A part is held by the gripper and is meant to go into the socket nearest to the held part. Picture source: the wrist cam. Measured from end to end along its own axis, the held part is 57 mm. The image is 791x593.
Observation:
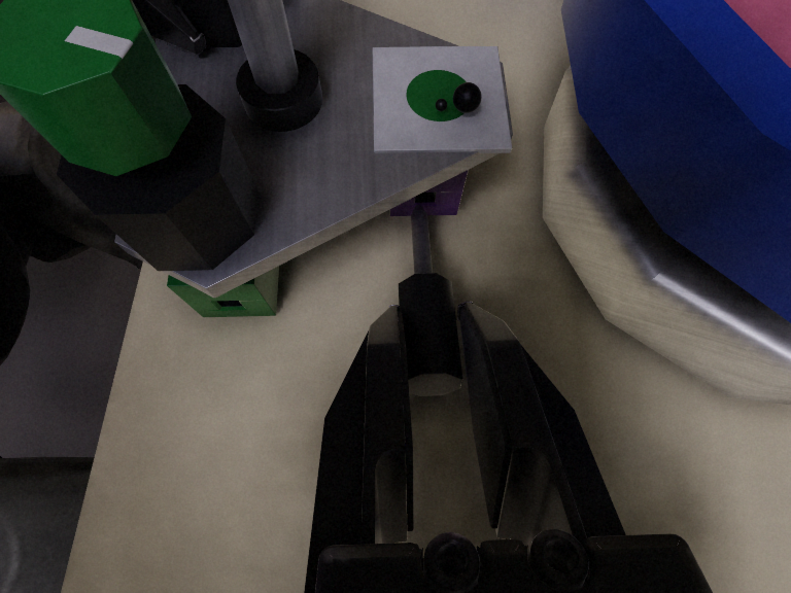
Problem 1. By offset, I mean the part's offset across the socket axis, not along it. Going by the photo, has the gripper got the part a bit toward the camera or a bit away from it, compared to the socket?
A bit toward the camera, 2.2 mm.
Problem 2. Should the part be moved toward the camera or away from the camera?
away from the camera
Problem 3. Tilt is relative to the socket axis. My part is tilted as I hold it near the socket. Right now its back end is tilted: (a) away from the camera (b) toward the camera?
b
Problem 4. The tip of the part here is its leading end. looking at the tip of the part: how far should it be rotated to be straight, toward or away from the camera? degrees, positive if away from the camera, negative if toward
-11°
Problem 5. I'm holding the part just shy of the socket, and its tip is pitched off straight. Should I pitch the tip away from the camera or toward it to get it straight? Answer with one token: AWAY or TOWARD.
TOWARD
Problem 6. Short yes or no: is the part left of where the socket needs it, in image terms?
Yes
